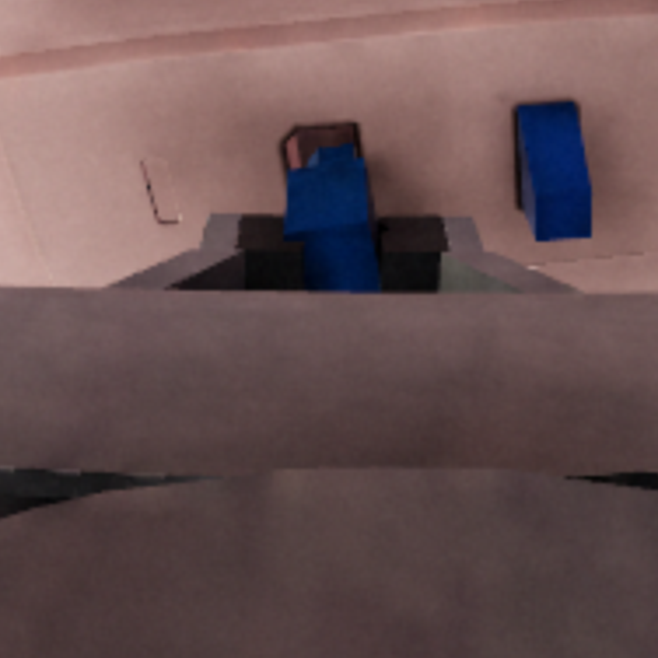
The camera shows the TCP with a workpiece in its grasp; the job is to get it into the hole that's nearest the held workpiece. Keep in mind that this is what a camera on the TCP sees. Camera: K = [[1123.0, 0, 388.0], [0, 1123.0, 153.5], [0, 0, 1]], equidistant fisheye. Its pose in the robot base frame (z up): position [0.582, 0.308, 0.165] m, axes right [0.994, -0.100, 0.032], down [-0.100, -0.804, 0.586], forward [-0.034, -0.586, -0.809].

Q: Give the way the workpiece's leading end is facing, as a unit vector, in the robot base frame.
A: [-0.03, -0.10, -0.99]

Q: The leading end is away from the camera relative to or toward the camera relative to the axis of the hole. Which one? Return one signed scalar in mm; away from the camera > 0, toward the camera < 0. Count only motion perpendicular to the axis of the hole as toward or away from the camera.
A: -0.5

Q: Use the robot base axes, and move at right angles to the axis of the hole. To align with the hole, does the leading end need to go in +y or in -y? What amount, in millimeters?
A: -y, 0.2 mm

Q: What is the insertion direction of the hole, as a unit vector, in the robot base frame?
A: [0.00, 0.00, -1.00]

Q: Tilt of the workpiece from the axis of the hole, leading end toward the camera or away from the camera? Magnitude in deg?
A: Away, 6 degrees

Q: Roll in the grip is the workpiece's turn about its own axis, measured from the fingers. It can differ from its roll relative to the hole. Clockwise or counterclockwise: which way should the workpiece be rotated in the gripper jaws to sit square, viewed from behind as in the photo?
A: Clockwise

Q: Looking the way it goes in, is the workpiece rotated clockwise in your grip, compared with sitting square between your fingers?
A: No

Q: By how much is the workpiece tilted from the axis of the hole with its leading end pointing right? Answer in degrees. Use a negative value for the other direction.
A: -1

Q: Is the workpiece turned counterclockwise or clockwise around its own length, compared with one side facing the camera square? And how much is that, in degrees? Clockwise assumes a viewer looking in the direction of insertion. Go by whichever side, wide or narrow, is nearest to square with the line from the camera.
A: Counterclockwise, 10 degrees

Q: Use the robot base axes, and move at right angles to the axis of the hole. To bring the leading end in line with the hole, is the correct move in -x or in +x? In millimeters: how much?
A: -x, 2.2 mm
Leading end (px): [338, 189]
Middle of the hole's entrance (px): [325, 178]
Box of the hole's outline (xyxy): [285, 128, 364, 223]
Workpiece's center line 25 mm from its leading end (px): [340, 280]
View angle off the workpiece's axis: 32 degrees
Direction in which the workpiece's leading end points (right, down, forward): [-0.05, -0.50, 0.86]
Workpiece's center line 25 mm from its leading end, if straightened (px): [338, 293]
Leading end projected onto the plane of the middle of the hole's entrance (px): [338, 176]
